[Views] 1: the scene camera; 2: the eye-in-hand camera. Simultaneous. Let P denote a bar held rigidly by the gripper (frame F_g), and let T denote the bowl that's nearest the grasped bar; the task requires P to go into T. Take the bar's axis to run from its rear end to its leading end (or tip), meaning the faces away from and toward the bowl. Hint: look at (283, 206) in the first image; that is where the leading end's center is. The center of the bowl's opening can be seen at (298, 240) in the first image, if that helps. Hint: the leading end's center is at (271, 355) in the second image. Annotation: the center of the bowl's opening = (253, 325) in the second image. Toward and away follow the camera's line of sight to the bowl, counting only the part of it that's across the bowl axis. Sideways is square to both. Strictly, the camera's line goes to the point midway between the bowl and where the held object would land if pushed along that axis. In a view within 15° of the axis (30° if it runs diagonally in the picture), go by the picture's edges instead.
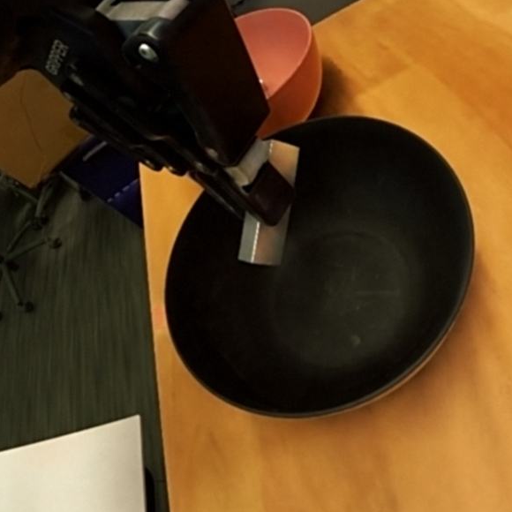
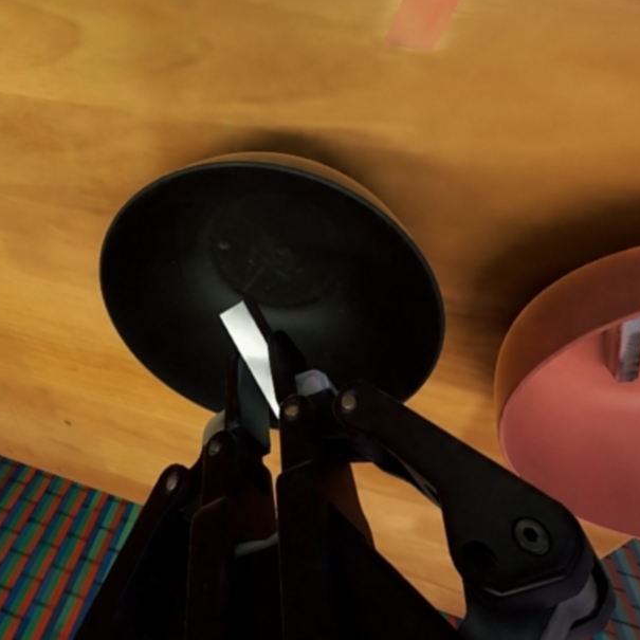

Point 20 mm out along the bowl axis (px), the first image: (280, 219)
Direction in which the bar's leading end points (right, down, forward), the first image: [0.93, 0.06, 0.36]
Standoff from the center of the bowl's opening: 13.9 mm
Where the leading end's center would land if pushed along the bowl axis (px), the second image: (276, 334)
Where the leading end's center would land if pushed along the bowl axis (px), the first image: (294, 221)

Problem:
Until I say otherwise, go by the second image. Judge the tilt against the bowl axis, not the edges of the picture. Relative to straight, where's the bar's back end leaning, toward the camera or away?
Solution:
It's leaning toward the camera.

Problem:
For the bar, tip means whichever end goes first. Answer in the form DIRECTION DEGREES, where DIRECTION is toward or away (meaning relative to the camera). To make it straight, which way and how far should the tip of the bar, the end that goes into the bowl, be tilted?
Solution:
toward 30.6

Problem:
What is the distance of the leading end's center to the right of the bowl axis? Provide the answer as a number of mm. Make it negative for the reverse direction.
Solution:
12.2

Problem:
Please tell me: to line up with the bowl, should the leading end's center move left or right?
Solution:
Left

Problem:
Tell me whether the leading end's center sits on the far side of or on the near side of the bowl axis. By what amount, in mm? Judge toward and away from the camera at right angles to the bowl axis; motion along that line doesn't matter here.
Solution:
Far side, 1.1 mm

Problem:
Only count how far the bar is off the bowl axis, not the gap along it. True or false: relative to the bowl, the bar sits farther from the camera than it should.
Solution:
True

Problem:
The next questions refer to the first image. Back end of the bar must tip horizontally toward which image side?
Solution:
Right
